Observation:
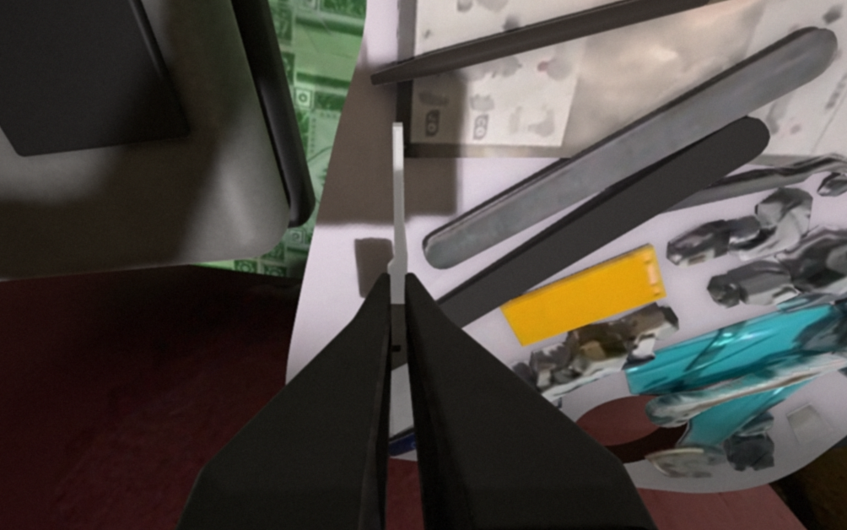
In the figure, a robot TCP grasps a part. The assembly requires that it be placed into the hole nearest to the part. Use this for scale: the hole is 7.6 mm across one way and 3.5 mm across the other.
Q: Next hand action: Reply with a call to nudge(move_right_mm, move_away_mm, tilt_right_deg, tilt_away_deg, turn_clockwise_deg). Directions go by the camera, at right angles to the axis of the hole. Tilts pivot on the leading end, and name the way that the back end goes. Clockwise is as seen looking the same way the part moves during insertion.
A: nudge(-3.4, -0.1, 0, 19, 0)
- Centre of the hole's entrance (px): (391, 348)
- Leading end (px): (397, 301)
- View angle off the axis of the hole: 42.1°
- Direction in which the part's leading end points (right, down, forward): [0.03, 0.70, 0.71]
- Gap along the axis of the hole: 22.7 mm
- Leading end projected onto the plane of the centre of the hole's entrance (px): (399, 347)
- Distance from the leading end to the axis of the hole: 3.4 mm
